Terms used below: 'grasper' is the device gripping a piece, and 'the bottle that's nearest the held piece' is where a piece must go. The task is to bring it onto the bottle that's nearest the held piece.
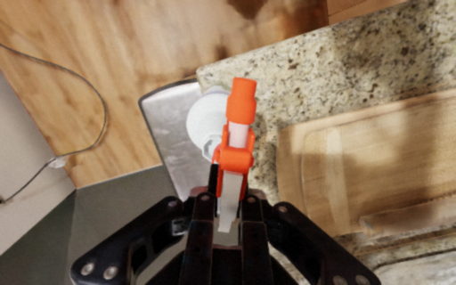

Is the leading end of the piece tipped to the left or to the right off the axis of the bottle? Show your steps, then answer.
Leading end at (229, 156)
50 mm back along its center line: (228, 184)
If it were straight, that would be at (231, 184)
The difference has a component of 2.5 px to the left
At about 1.33 px/mm, that's 2.5 / 1.33 = 1.9 mm
Its back end leans asin(1.9 / 50) = 2° that way, so its leading end points to the right
Final answer: right

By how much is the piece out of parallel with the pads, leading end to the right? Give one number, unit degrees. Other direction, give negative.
1

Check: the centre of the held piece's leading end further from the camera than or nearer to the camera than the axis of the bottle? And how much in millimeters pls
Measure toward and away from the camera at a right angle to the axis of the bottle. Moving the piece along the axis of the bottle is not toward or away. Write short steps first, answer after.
Leading end at (229, 156), bottle at (215, 150)
Gap along the axis ≈ 8.0 mm
Pushed straight on, it lands at (229, 153)
Its miss has a component of 2.7 px further from the camera
Scale that way ≈ 0.92 px/mm
Offset = 2.7 / 0.92 = 2.9 mm
Final answer: further, 2.9 mm

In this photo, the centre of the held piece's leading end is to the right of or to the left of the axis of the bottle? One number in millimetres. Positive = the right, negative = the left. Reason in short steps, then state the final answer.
Leading end at (229, 156), bottle at (215, 150)
Gap along the axis ≈ 8.0 mm
Pushed straight on, it lands at (229, 153)
Its miss has a component of 14.5 px to the right
Scale that way ≈ 1.01 px/mm
Offset = 14.5 / 1.01 = 14.4 mm
Final answer: 14.4
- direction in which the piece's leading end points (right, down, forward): [0.02, -0.36, 0.93]
